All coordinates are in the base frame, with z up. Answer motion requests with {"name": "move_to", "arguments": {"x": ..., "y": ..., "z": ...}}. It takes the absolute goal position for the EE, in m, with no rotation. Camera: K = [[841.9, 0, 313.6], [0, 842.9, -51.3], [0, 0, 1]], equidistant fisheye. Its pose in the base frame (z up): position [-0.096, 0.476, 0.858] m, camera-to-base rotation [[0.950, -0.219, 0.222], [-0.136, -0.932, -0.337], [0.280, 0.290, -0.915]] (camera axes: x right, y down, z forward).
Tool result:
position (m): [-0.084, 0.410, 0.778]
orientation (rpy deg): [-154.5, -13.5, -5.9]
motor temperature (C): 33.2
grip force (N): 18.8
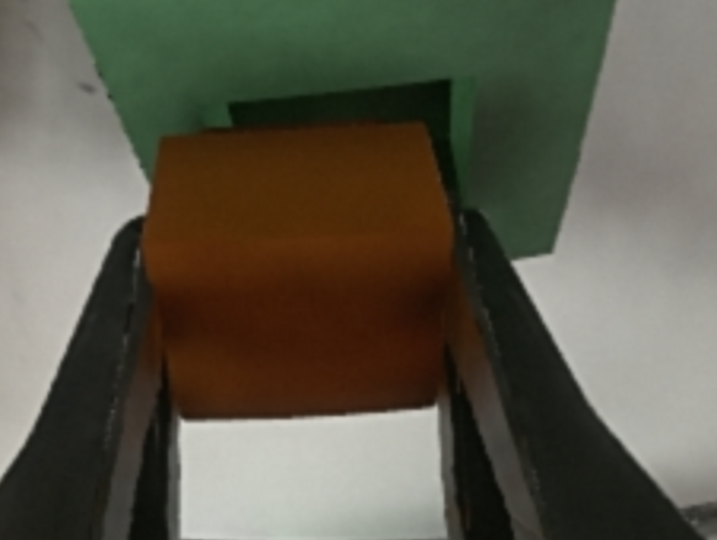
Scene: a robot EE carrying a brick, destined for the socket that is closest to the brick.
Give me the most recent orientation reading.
[-154.5, -13.5, -5.9]
